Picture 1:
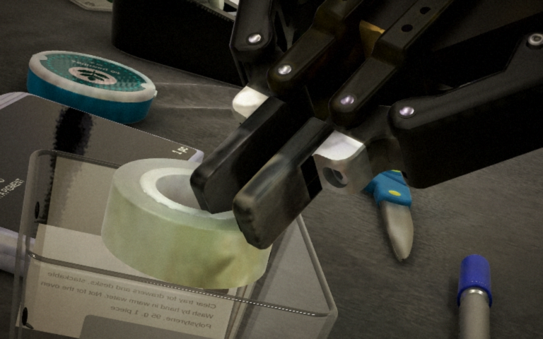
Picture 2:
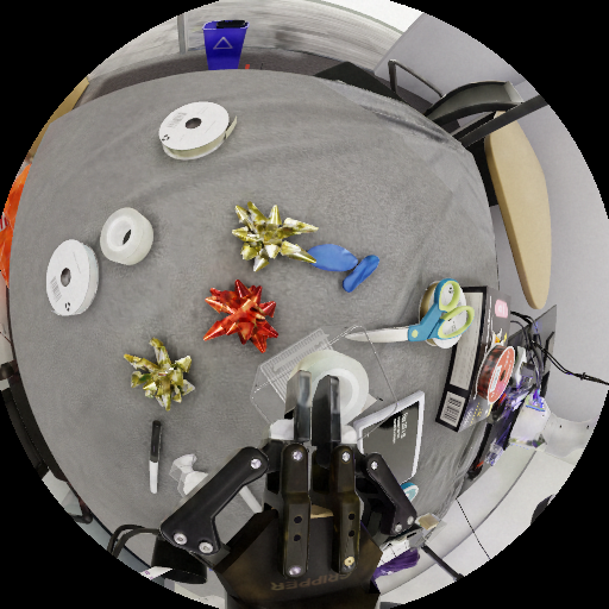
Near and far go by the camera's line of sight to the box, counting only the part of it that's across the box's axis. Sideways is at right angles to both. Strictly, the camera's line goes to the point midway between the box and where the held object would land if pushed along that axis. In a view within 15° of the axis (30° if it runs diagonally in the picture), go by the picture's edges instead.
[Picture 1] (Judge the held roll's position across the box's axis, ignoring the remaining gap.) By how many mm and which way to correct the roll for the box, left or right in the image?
5 mm left

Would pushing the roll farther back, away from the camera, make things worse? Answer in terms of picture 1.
No

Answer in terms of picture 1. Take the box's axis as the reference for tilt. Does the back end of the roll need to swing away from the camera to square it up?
Yes

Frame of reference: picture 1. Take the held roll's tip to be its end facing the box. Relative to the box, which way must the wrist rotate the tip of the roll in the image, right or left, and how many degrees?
Left, 2 degrees

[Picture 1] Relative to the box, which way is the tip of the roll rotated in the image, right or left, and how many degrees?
Right, 2 degrees
